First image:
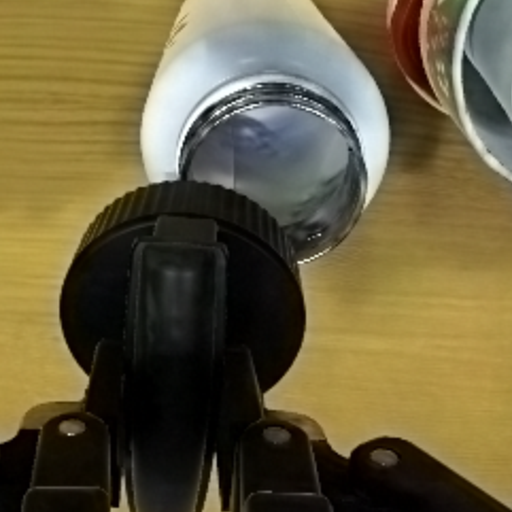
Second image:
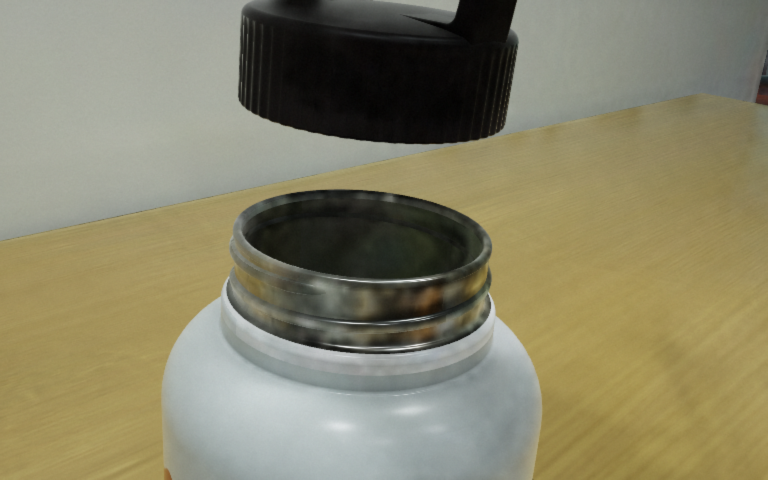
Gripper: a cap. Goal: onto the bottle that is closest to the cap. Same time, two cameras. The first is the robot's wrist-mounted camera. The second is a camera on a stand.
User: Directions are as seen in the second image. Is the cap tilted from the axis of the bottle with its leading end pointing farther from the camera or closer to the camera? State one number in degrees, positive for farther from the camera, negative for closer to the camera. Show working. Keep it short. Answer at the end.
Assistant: Leading end at (372,108)
20 mm back along its center line: (380,29)
If it were straight, that would be at (378,29)
The difference has a component of 0.1 px closer to the camera
At about 0.46 px/mm, that's 0.1 / 0.46 = 0.2 mm
Its rear end leans asin(0.2 / 20) = 1° that way, so its leading end points farther from the camera
=> +1

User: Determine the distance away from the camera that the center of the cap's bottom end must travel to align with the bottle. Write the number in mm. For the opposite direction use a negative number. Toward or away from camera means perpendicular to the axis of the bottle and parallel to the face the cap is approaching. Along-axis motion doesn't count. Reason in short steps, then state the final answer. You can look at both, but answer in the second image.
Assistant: The second image: leading end at (372,108), bottle at (364,228)
The first image: leading end at (186,283), bottle at (274,190)
Let g be the gap along the axis, d the offset away from the second image's camera, and s the offset to the right in the second image
s ≈ -0.3 mm
In the second image it looks 30.7 mm out along the axis: 0.94 g + 0.35 d = 30.7
In the first image it looks -30.0 mm across the axis (right is positive): -0.88 d - 0.48 s = -30.0
Solving: g = 19.9 mm, d = 34.3 mm
=> -34.3

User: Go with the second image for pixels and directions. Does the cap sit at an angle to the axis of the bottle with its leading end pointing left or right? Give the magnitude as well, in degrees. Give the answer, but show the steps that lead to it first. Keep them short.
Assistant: Leading end at (372,108)
20 mm back along its center line: (380,29)
If it were straight, that would be at (378,29)
The difference has a component of 1.7 px right
At about 4.04 px/mm, that's 1.7 / 4.04 = 0.4 mm
Its rear end leans asin(0.4 / 20) = 1° that way, so its leading end points left
=> 1° left
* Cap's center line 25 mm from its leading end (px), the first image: (180,332)
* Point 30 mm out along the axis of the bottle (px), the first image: (281,238)
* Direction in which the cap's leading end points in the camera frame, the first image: [0.07, -0.56, 0.83]
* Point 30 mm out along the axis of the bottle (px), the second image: (374,96)
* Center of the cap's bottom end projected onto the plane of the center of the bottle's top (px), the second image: (366,183)
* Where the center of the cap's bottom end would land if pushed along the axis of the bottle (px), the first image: (189,249)

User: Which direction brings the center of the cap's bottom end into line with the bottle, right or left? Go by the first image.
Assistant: Right

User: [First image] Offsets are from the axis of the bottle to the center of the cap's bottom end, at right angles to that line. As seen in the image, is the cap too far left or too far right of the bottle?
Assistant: Too far left
